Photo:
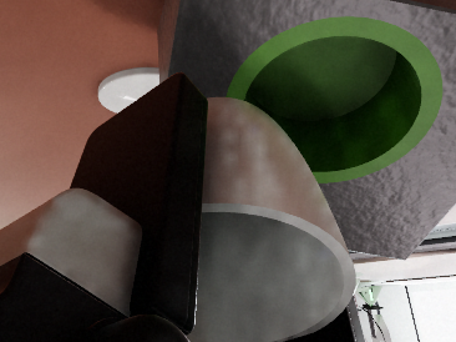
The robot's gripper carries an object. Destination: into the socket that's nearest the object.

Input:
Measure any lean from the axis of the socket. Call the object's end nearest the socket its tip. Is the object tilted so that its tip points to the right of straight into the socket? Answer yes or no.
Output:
no
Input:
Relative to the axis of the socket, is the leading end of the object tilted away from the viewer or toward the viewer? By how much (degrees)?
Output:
Away, 1 degree
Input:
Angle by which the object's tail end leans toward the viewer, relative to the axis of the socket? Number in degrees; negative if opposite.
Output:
1
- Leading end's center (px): (219, 144)
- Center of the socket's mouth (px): (329, 112)
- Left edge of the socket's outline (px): (243, 120)
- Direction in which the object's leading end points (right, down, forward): [0.04, -0.63, 0.78]
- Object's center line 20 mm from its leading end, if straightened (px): (216, 215)
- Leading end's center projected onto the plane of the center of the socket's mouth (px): (221, 110)
